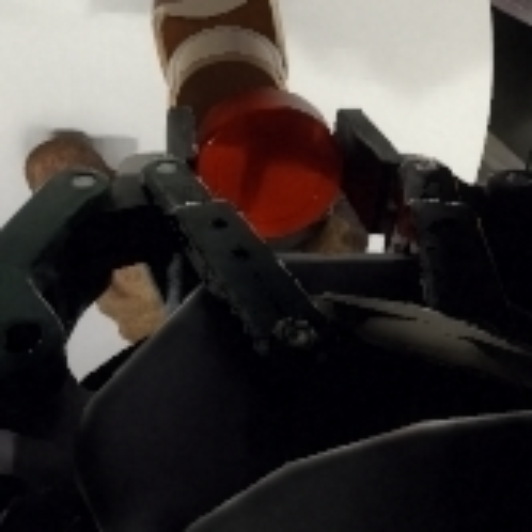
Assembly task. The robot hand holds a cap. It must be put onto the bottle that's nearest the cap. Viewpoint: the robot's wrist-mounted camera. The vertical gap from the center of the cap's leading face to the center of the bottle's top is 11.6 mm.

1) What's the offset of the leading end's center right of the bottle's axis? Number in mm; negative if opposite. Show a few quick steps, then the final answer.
Leading end at (262, 153), bottle at (228, 102)
Gap along the axis ≈ 11.6 mm
Pushed straight on, it lands at (258, 128)
Its miss has a component of 25.7 px right
Scale that way ≈ 3.11 px/mm
Offset = 25.7 / 3.11 = 8.3 mm
=> 8.3
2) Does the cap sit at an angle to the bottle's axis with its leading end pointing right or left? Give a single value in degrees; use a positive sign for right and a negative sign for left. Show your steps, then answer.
Leading end at (262, 153)
10 mm back along its center line: (266, 168)
If it were straight, that would be at (266, 177)
The difference has a component of 1.6 px right
At about 3.35 px/mm, that's 1.6 / 3.35 = 0.5 mm
Its back end leans asin(0.5 / 10) = 3° that way, so its leading end points left
=> -3
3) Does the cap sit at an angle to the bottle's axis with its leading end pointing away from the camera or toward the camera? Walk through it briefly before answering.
If it were straight, the cap would be seen about 46° from end-on
It's seen about 29° from end-on
Its back end leans 46 - 29 = 17° toward the camera, so its leading end points away from the camera
=> Away
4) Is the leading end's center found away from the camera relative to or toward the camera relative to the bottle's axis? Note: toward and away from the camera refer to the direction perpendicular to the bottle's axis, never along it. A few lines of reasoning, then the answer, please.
Leading end at (262, 153), bottle at (228, 102)
Gap along the axis ≈ 11.6 mm
Pushed straight on, it lands at (258, 128)
Its miss has a component of 29.8 px away from the camera
Scale that way ≈ 2.29 px/mm
Offset = 29.8 / 2.29 = 13.0 mm
=> Away
